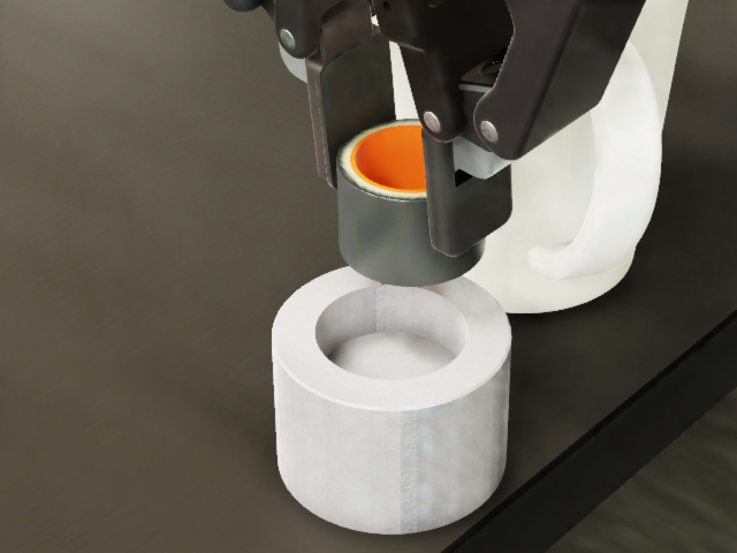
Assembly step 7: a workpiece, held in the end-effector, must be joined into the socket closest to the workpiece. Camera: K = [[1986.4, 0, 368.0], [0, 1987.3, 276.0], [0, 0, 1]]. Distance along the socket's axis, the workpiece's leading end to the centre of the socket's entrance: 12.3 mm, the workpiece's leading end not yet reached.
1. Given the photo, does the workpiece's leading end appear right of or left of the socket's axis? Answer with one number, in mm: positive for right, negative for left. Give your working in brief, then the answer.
Bottom at (412, 243), socket at (391, 330)
Gap along the axis ≈ 12.3 mm
Pushed straight in, it lands at (412, 283)
Its miss has a component of 20.6 px right
Scale that way ≈ 4.07 px/mm
Offset = 20.6 / 4.07 = 5.1 mm
Answer: 5.1
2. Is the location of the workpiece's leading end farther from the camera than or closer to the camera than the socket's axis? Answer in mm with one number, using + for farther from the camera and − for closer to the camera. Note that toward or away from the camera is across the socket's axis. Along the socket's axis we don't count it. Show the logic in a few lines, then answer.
Bottom at (412, 243), socket at (391, 330)
Gap along the axis ≈ 12.3 mm
Pushed straight in, it lands at (412, 283)
Its miss has a component of 47.0 px farther from the camera
Scale that way ≈ 2.49 px/mm
Offset = 47.0 / 2.49 = 18.9 mm
Answer: 18.9
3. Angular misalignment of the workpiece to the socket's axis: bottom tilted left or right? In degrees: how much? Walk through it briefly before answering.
Bottom at (412, 243)
20 mm back along its center line: (412, 176)
If it were straight, that would be at (412, 176)
The difference has a component of 0.6 px left
At about 4.17 px/mm, that's 0.6 / 4.17 = 0.1 mm
Its upper end leans asin(0.1 / 20) = 0° that way
Answer: 0 degrees
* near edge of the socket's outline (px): (391, 380)
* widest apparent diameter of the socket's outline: 153 px
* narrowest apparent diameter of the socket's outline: 95 px
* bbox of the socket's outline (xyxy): [315, 284, 468, 379]
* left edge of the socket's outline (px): (314, 330)
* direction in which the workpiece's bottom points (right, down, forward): [0.02, 0.80, 0.60]
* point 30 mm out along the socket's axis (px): (391, 229)
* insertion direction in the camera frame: [0.01, 0.80, 0.60]
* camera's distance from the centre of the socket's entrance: 48.1 cm
